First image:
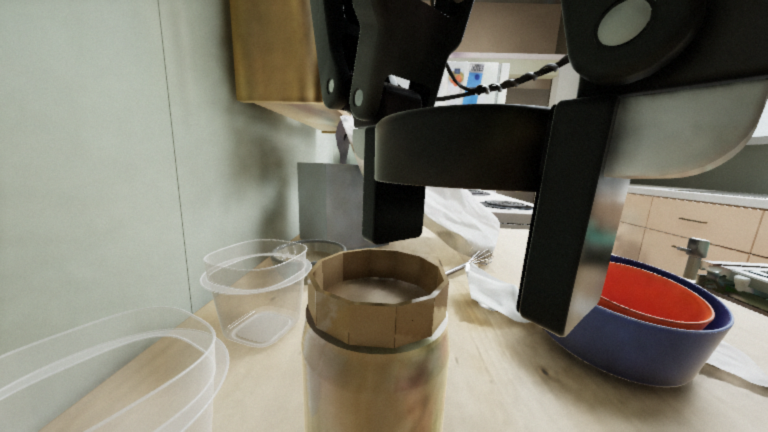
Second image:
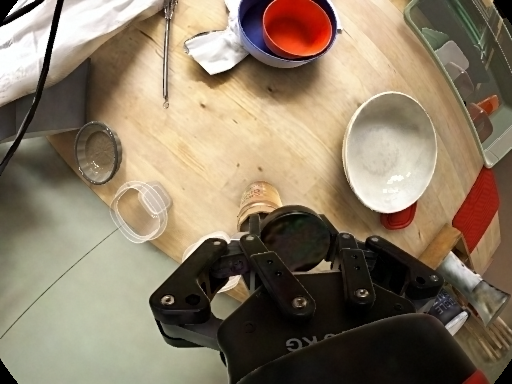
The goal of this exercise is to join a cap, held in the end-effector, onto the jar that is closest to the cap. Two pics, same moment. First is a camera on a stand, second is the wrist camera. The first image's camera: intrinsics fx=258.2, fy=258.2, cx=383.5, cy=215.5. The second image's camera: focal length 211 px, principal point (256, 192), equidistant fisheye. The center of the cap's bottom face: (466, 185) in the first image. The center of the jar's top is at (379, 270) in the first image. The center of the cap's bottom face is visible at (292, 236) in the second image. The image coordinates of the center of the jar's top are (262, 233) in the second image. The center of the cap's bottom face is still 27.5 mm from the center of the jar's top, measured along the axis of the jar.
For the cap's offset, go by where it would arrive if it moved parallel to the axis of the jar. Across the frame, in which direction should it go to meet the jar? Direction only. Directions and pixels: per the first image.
left
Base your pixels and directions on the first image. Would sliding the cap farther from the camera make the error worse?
No
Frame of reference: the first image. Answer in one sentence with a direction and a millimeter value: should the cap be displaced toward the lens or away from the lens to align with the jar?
It should be displaced 4.3 mm away from the lens.
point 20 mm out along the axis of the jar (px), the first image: (381, 206)
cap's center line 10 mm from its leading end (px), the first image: (469, 145)
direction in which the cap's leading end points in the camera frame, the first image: [-0.02, 0.98, 0.19]
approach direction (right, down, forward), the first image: [-0.03, 0.98, 0.20]
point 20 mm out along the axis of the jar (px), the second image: (263, 246)
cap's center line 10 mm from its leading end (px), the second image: (294, 243)
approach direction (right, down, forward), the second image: [-0.01, -0.29, 0.96]
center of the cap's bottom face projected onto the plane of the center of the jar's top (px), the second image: (286, 220)
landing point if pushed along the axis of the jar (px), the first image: (456, 283)
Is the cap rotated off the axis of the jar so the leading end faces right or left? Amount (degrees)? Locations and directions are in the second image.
1 deg right
